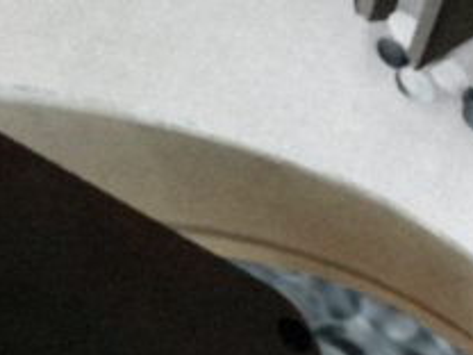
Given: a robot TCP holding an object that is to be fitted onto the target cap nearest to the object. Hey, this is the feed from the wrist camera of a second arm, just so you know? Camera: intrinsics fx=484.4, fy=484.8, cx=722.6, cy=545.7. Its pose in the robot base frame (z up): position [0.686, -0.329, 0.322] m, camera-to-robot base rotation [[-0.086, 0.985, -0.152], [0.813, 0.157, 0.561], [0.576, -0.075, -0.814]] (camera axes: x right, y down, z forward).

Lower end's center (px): x=408, y=33
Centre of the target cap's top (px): x=414, y=83
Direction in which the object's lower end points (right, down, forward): [-0.62, 0.14, 0.77]
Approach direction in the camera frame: [-0.58, 0.08, 0.81]
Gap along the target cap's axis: 22.8 mm
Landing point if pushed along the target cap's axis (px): x=407, y=70
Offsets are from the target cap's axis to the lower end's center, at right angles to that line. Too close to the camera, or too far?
Too far.
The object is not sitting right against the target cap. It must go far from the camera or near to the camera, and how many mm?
Near to the camera, by 5.9 mm.
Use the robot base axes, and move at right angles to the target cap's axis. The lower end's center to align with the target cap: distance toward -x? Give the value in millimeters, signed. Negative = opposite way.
-5.4
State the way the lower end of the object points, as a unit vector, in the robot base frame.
[0.07, -0.05, -1.00]
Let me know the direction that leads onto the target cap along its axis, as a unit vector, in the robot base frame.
[0.00, 0.00, -1.00]
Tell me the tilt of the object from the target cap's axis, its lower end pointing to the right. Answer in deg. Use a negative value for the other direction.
-3
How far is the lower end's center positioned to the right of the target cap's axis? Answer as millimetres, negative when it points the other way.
-4.2
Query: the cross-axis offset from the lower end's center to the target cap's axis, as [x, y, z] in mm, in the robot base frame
[5.4, 4.8, 0.0]
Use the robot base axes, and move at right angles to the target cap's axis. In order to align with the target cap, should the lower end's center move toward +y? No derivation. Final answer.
Yes
